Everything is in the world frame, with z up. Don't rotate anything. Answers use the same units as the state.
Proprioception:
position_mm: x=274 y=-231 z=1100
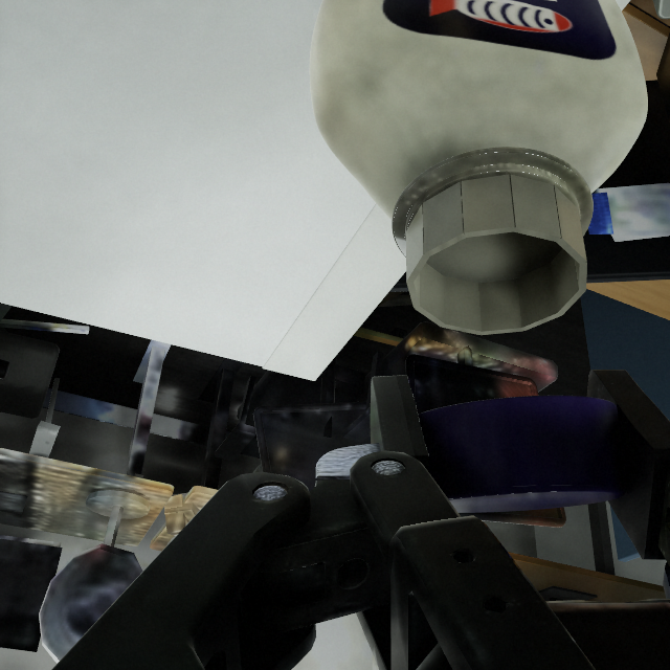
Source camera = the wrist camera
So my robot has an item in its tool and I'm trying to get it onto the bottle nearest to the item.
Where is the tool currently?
x=274 y=-231 z=1100
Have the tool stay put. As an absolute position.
x=274 y=-231 z=1100
